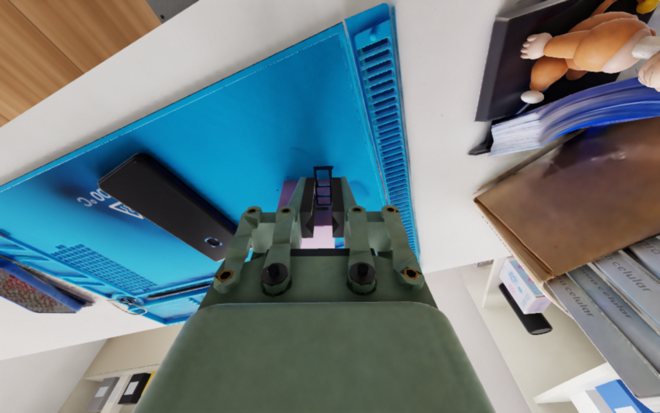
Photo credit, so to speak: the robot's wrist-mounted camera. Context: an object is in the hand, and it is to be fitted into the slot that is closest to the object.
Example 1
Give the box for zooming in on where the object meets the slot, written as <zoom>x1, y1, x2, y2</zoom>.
<zoom>270, 140, 370, 240</zoom>
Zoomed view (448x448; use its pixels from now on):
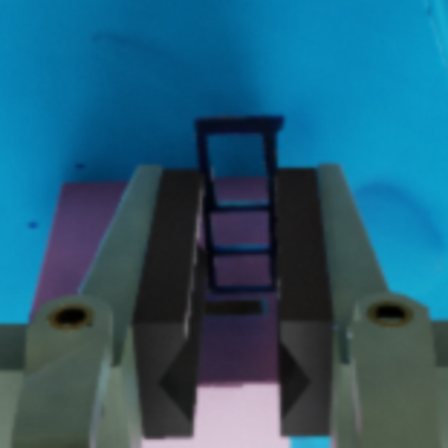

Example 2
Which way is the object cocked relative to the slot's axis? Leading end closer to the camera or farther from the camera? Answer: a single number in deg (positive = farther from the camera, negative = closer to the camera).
-5

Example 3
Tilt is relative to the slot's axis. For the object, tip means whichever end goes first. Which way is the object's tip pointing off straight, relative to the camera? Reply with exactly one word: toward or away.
toward
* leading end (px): (243, 292)
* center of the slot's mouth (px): (219, 308)
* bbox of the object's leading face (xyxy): [208, 288, 278, 295]
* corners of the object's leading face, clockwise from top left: (209, 290), (278, 288), (278, 293), (208, 295)
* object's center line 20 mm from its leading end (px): (238, 204)
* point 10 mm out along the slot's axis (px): (216, 270)
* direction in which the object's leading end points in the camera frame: [0.04, 0.80, 0.59]
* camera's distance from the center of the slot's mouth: 19.2 cm
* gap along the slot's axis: 6.1 mm
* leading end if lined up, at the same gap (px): (218, 285)
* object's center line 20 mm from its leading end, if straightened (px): (239, 210)
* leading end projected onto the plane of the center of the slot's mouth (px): (245, 314)
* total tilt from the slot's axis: 5°
